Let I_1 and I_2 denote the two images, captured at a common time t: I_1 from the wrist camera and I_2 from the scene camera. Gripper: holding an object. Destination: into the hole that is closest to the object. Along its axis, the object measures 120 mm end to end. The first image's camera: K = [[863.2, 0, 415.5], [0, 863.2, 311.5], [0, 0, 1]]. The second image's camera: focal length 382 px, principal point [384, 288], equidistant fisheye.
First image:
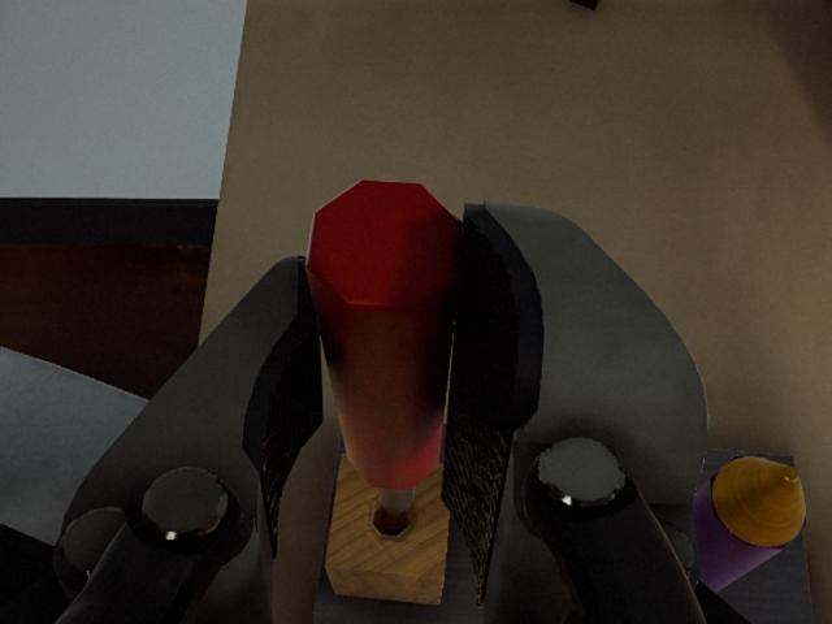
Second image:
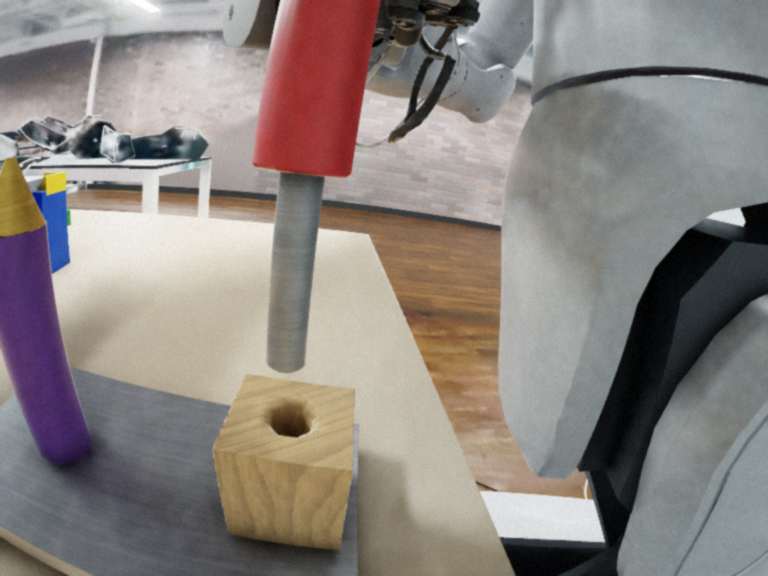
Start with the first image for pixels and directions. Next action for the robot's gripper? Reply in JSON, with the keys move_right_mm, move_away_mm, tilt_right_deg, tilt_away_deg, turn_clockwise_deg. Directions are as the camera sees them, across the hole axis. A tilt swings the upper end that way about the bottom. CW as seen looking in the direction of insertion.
{"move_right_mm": -1.8, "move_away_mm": 0.0, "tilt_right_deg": 0, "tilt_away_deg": 3, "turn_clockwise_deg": 0}
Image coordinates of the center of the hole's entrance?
[390, 513]
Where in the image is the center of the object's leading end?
[397, 495]
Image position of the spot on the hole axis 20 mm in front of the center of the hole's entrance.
[389, 489]
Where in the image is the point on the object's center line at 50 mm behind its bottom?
[394, 430]
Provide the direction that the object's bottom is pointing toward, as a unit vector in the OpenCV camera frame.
[-0.01, 0.44, 0.90]
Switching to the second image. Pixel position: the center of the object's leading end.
[285, 364]
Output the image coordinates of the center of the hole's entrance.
[291, 416]
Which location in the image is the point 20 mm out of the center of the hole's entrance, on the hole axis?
[294, 344]
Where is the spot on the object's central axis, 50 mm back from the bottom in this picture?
[310, 120]
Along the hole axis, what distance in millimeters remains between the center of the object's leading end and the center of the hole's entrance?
15 mm
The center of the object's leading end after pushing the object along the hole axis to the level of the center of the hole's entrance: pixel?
[283, 416]
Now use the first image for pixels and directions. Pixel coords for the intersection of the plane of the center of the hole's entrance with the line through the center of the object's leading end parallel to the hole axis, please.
[397, 513]
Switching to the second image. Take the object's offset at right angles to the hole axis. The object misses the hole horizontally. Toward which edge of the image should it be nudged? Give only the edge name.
right
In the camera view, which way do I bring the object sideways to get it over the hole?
To the right
